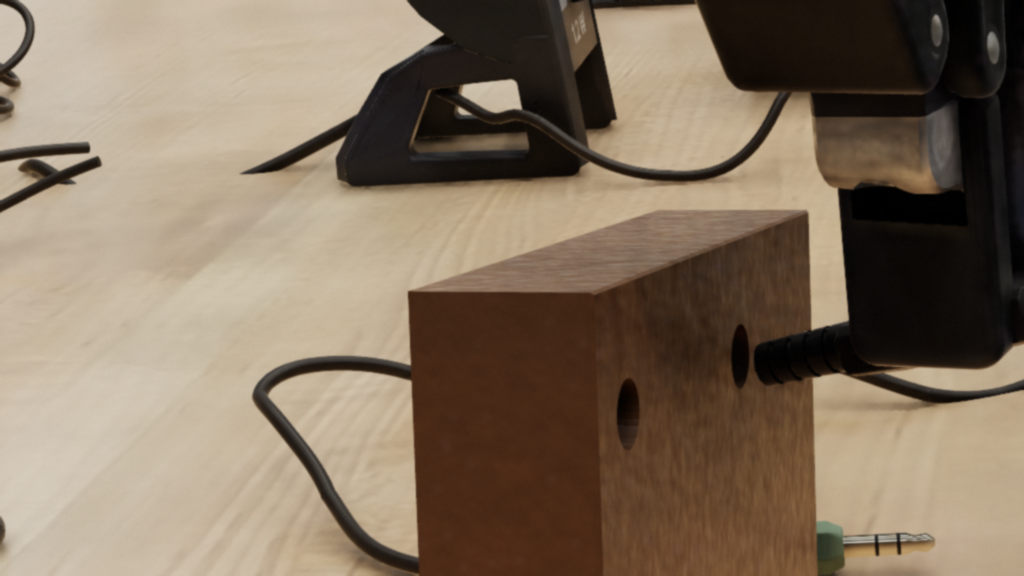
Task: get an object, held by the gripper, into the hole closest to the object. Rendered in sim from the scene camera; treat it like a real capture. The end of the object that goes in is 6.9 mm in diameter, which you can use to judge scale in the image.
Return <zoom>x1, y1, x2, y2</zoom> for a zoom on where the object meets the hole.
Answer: <zoom>690, 250, 880, 440</zoom>
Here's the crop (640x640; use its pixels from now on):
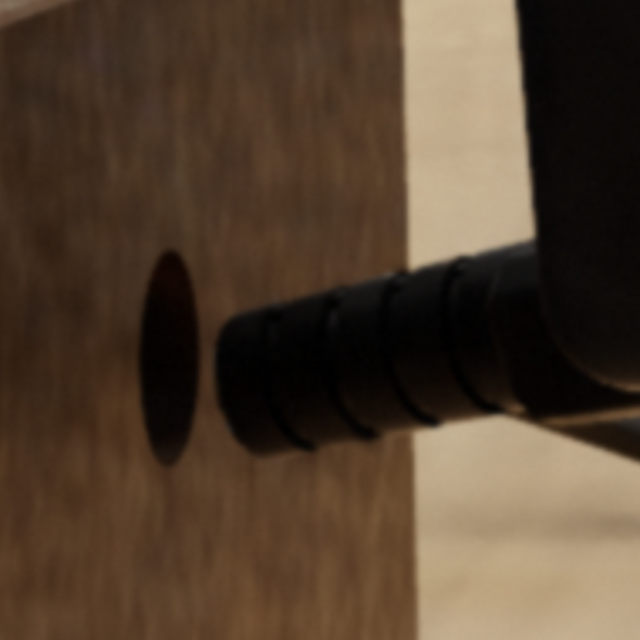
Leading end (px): (246, 388)
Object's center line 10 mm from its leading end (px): (450, 341)
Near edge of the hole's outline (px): (139, 358)
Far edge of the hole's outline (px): (199, 359)
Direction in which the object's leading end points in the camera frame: [-0.81, 0.21, 0.55]
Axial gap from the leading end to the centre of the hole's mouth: 0.3 cm
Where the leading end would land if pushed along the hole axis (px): (184, 387)

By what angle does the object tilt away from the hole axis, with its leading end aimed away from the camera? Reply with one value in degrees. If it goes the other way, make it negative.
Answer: 14

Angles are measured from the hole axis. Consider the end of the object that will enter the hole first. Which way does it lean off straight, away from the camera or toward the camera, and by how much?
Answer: Away from the camera, 14°

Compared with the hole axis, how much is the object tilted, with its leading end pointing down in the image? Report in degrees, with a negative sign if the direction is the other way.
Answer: 12

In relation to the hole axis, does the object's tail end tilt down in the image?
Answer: No

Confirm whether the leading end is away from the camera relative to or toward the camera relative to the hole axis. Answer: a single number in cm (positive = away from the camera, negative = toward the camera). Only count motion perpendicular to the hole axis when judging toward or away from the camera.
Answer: 0.2

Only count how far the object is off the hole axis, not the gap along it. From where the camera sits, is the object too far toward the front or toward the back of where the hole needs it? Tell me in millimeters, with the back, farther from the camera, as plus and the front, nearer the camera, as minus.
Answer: +2 mm
